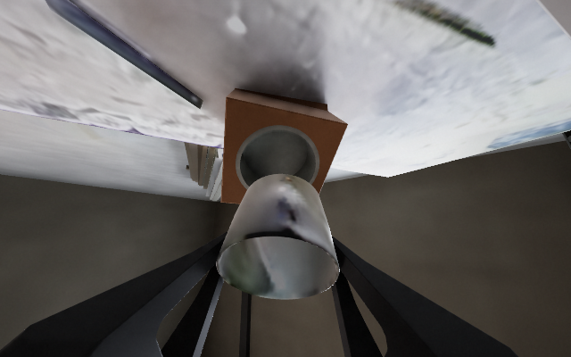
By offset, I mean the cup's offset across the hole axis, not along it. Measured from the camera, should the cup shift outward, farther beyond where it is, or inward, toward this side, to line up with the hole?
Inward
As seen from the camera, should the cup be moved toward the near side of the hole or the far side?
near
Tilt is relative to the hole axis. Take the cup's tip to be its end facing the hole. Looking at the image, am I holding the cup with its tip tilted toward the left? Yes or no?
No
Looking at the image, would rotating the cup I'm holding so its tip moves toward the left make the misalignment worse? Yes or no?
No
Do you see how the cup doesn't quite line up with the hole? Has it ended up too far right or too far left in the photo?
It's ended up too far left.
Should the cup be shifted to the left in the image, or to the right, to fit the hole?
It should be shifted to the right.
